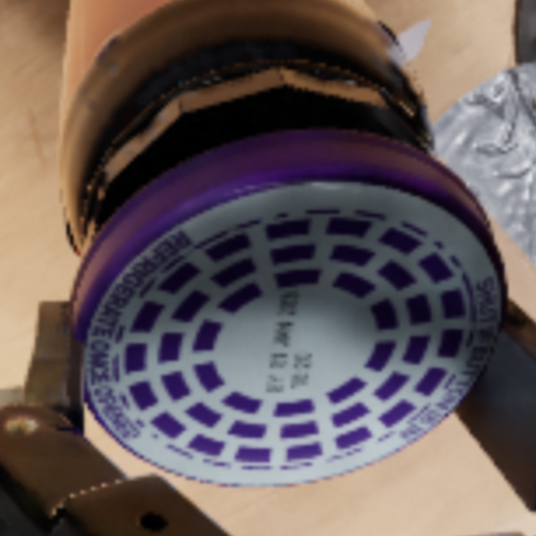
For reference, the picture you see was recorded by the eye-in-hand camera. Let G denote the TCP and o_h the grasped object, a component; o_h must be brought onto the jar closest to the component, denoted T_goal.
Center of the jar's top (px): (276, 265)
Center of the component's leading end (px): (287, 311)
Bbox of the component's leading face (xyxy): [69, 126, 495, 451]
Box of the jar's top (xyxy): [85, 88, 457, 411]
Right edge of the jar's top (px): (458, 207)
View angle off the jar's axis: 33°
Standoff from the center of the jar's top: 6.7 mm

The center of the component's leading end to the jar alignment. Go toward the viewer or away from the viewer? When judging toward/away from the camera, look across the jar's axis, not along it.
Toward

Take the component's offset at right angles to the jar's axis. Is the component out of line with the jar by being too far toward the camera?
No

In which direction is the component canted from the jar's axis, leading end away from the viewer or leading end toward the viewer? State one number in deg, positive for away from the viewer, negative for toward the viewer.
-8

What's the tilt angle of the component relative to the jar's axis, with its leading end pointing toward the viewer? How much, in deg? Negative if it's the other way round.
+8
